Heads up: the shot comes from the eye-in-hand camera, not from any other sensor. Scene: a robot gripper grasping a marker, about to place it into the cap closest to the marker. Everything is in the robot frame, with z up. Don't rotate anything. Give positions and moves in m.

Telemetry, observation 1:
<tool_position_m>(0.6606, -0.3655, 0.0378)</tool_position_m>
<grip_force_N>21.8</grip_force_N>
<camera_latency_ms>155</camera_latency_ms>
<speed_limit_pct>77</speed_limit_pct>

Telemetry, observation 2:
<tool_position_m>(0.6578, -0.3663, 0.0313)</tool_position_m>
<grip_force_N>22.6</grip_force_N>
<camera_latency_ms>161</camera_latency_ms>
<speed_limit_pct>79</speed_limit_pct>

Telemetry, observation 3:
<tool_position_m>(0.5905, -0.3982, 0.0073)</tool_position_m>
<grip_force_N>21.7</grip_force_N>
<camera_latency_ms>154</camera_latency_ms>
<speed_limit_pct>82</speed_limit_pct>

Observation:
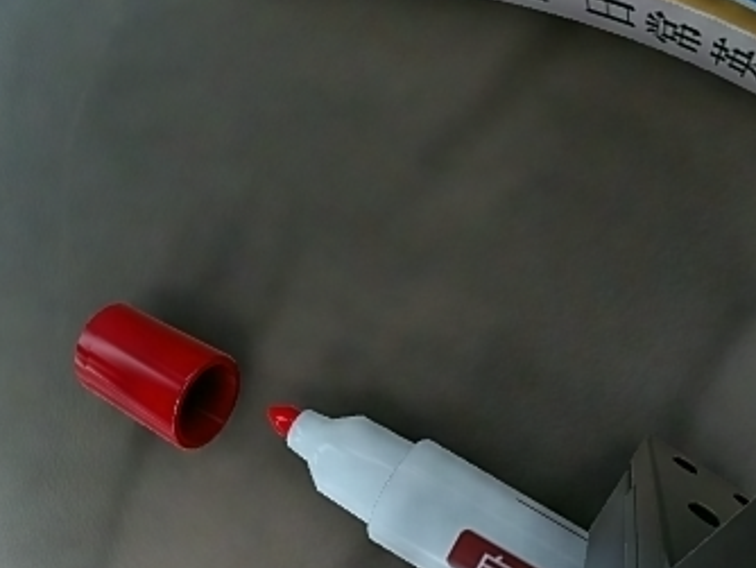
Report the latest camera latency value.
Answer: 154 ms
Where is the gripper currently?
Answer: (0.5905, -0.3982, 0.0073)
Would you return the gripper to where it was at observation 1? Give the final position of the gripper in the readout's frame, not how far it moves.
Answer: (0.6606, -0.3655, 0.0378)
